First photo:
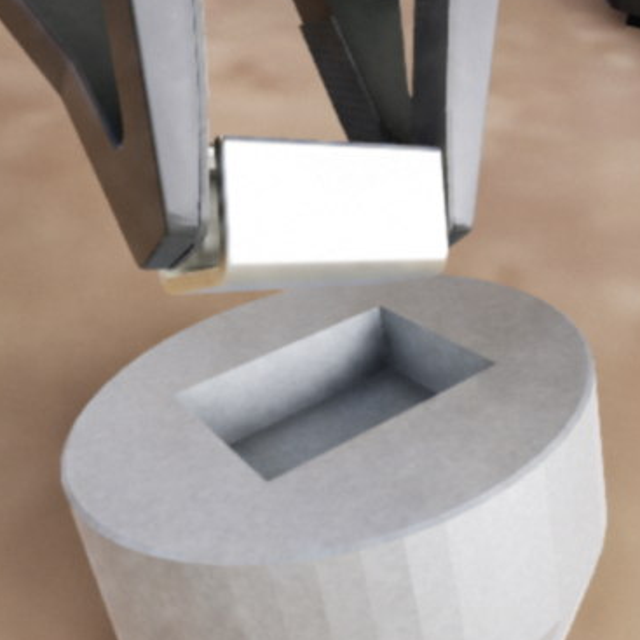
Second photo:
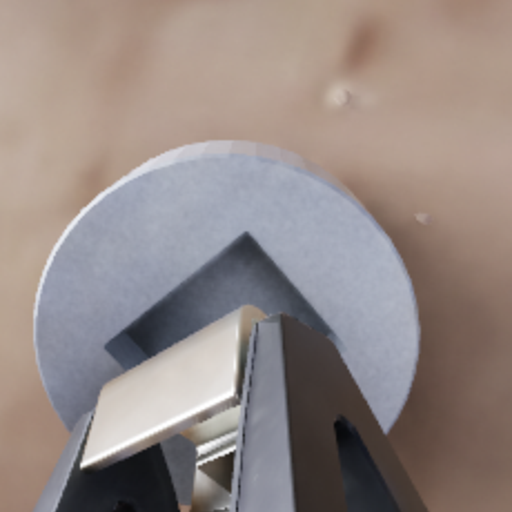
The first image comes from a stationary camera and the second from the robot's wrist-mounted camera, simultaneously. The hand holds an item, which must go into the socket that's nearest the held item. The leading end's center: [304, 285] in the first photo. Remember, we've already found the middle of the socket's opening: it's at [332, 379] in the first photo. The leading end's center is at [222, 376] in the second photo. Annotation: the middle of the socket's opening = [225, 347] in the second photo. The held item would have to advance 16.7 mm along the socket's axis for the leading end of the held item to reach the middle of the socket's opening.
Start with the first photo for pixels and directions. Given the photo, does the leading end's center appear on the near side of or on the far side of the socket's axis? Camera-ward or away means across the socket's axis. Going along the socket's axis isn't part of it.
Near side
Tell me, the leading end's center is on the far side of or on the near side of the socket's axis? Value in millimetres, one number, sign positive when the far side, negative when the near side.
-2.3
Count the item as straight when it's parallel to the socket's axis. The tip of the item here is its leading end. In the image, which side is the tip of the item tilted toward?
Left
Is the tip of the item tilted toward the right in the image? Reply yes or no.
no
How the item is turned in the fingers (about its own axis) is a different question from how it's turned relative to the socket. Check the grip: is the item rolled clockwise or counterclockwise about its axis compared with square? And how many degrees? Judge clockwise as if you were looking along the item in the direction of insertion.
Counterclockwise, 2°
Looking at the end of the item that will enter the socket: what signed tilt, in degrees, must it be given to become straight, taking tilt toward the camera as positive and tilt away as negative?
-24°
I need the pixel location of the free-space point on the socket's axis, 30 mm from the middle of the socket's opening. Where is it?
[292, 188]
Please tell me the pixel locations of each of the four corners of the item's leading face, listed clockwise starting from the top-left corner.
[161, 296], [225, 285], [448, 275], [361, 285]
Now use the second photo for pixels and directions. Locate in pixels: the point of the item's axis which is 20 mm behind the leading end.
[211, 488]
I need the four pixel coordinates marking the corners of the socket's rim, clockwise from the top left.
[102, 346], [246, 230], [349, 349], [205, 453]
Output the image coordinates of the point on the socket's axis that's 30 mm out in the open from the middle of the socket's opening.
[214, 433]
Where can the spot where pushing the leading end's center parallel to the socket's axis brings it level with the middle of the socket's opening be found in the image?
[227, 336]
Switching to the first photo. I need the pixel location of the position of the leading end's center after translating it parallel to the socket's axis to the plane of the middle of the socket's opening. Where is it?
[326, 388]
